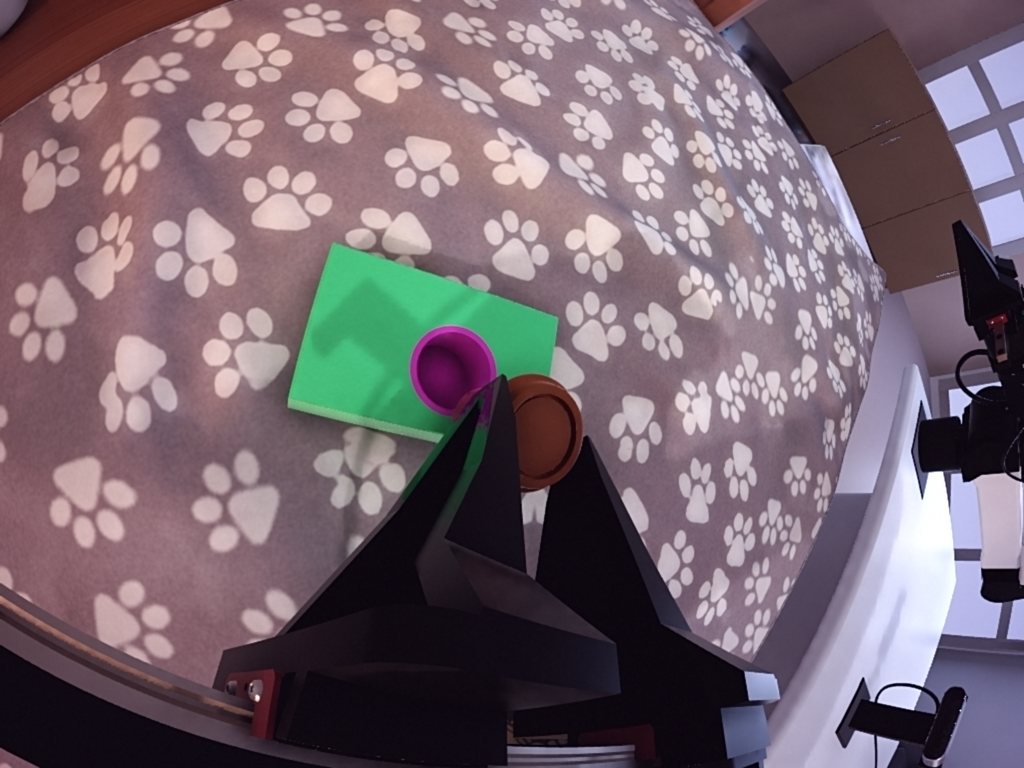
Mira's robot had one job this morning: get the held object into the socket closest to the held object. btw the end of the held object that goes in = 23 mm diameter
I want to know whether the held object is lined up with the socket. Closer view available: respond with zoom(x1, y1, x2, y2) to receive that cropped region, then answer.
zoom(340, 340, 650, 650)
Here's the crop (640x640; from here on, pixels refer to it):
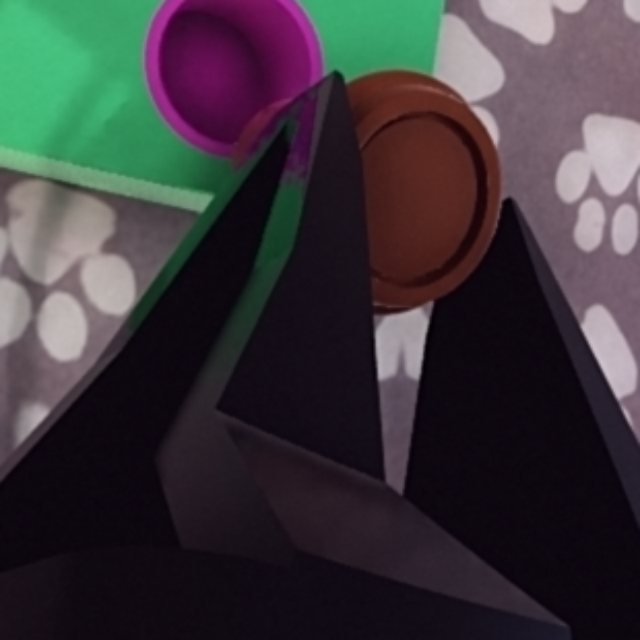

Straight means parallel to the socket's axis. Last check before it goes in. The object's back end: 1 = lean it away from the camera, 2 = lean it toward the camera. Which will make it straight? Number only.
2

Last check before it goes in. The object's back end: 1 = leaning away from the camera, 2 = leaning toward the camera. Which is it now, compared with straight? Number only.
1

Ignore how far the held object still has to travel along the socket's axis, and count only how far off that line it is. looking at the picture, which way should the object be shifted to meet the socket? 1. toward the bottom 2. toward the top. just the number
2

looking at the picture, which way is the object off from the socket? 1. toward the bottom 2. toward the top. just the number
1

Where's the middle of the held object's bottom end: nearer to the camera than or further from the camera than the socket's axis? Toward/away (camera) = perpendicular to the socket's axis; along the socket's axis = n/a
further

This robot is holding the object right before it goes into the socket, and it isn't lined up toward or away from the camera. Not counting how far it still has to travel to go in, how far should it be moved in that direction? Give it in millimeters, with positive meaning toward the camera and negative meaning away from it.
+1.0 mm

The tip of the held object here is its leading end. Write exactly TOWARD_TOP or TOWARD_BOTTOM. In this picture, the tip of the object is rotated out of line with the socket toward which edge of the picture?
TOWARD_TOP

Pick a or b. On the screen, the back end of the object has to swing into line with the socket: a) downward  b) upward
b

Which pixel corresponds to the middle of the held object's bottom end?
[288, 165]

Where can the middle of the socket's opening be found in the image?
[236, 63]

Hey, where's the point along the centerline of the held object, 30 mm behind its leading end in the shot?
[409, 197]

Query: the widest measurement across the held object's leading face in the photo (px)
137 px

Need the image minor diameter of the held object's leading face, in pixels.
118 px

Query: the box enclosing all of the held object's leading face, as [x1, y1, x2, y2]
[226, 97, 346, 232]

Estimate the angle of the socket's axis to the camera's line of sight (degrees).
23 degrees

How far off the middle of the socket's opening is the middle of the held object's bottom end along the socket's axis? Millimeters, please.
5.0 mm

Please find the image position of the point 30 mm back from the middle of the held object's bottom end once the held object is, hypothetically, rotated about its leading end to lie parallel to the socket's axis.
[389, 148]

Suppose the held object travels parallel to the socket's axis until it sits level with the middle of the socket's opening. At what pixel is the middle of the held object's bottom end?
[275, 168]

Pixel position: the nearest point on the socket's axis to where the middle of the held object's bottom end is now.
[248, 57]
